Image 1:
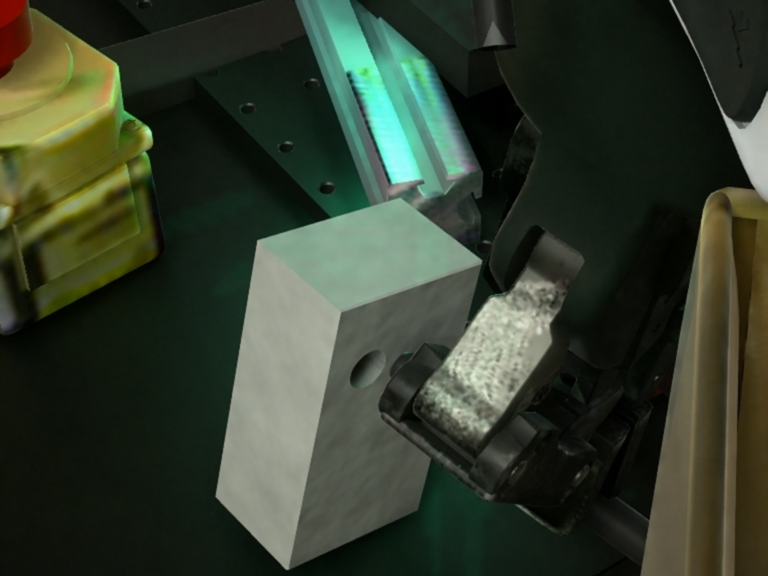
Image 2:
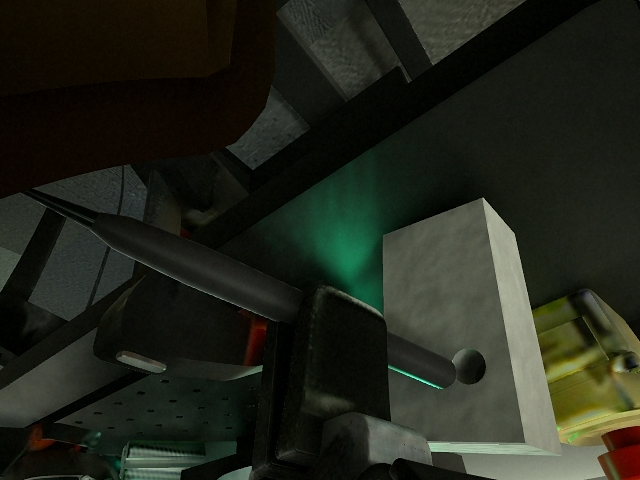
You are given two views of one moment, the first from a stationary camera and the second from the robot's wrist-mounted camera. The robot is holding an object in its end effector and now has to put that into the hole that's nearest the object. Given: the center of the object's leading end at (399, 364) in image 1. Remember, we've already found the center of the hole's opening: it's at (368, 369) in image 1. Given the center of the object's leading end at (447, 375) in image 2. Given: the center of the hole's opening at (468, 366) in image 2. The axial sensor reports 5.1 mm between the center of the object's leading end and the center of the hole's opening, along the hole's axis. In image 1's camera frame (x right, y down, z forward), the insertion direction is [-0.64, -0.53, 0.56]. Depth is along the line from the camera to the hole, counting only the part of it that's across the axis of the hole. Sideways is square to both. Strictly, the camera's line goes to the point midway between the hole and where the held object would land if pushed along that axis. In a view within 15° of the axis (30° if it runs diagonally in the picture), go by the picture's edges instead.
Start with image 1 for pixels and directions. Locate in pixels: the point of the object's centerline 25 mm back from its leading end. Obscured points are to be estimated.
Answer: (482, 425)

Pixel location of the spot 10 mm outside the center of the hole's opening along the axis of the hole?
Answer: (395, 393)

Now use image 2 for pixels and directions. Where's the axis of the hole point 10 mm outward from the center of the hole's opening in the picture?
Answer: (452, 358)

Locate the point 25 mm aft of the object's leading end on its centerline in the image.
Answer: (387, 348)

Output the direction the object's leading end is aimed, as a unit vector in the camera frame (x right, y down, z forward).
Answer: [0.80, 0.43, 0.40]

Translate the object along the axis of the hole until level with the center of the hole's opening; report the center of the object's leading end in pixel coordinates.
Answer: (455, 378)

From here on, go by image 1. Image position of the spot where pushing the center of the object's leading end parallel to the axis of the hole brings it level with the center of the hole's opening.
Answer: (385, 352)

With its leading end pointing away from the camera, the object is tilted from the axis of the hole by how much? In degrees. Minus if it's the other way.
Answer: -12

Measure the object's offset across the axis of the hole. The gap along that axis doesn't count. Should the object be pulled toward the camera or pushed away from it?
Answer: pulled

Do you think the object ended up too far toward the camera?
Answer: No
